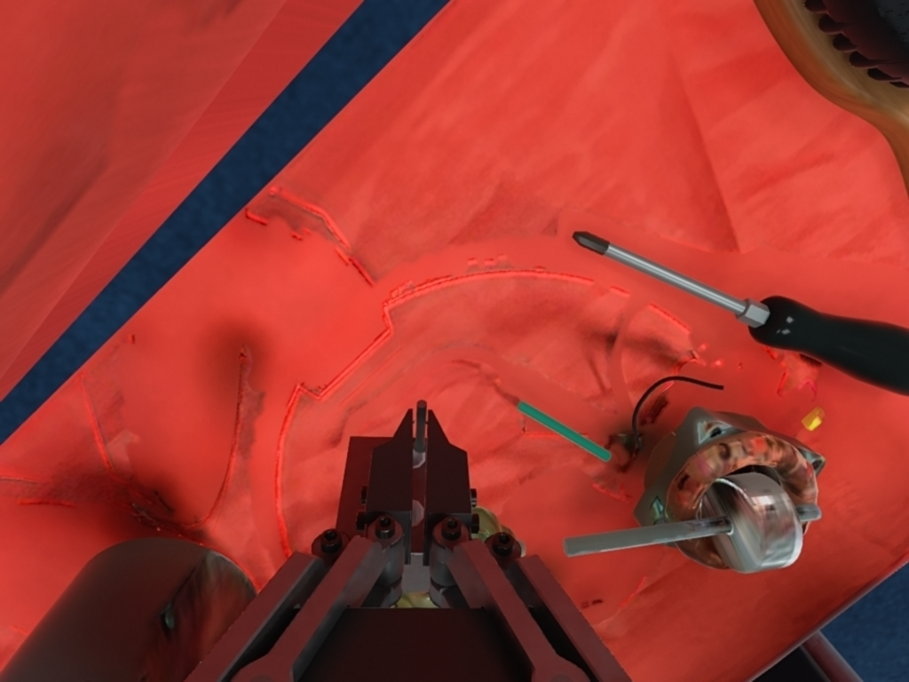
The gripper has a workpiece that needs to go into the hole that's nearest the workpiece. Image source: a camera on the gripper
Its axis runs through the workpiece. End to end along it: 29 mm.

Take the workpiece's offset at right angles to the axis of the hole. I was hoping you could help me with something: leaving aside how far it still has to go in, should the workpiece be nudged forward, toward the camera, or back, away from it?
forward
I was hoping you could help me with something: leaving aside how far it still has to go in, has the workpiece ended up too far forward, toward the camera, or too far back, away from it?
back
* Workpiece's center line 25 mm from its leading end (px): (421, 410)
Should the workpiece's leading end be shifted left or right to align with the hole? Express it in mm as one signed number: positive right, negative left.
-3
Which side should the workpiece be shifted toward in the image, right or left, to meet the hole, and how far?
Left, 3 mm
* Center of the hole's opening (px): (411, 456)
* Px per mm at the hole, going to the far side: 2.1
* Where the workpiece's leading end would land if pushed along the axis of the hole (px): (419, 452)
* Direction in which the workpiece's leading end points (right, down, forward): [-0.07, 0.73, 0.68]
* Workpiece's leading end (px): (419, 449)
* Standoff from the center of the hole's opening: 2 mm
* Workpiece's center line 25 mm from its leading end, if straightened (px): (420, 410)
